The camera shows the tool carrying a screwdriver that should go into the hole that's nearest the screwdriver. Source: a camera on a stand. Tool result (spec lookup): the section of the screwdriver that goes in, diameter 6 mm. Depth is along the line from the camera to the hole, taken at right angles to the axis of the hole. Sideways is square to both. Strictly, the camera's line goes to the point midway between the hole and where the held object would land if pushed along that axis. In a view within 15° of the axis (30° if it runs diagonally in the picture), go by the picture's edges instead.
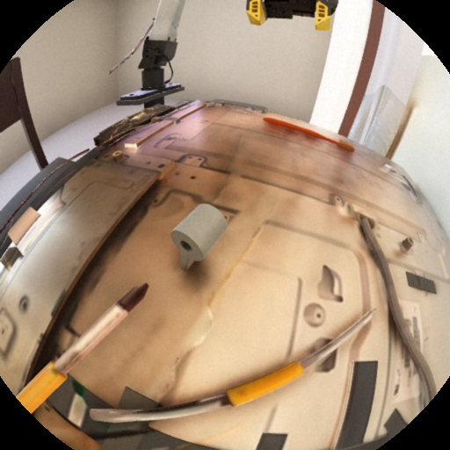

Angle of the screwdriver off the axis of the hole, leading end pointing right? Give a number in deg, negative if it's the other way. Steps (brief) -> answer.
Leading end at (147, 284)
30 mm back along its center line: (90, 338)
If it were straight, that would be at (97, 341)
The difference has a component of 6.7 px left
At about 2.94 px/mm, that's 6.7 / 2.94 = 2.3 mm
Its back end leans asin(2.3 / 30) = 4° that way, so its leading end points right
Final answer: +4

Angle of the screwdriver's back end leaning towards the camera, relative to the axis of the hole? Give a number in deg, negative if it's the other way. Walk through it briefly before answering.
Leading end at (147, 284)
30 mm back along its center line: (90, 338)
If it were straight, that would be at (97, 341)
The difference has a component of 3.5 px towards the camera
At about 0.73 px/mm, that's 3.5 / 0.73 = 4.8 mm
Its back end leans asin(4.8 / 30) = 9° that way, so its leading end points away from the camera
Final answer: +9

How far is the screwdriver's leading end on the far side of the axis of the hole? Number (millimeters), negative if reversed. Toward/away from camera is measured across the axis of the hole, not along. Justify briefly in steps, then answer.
Leading end at (147, 284), hole at (186, 246)
Gap along the axis ≈ 23.9 mm
Pushed straight in, it lands at (185, 242)
Its miss has a component of 2.0 px towards the camera
Scale that way ≈ 0.94 px/mm
Offset = 2.0 / 0.94 = 2.1 mm
Final answer: -2.1

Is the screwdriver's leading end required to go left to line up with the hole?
no
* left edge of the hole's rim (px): (180, 241)
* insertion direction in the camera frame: [0.52, -0.62, 0.59]
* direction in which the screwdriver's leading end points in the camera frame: [0.49, -0.49, 0.72]
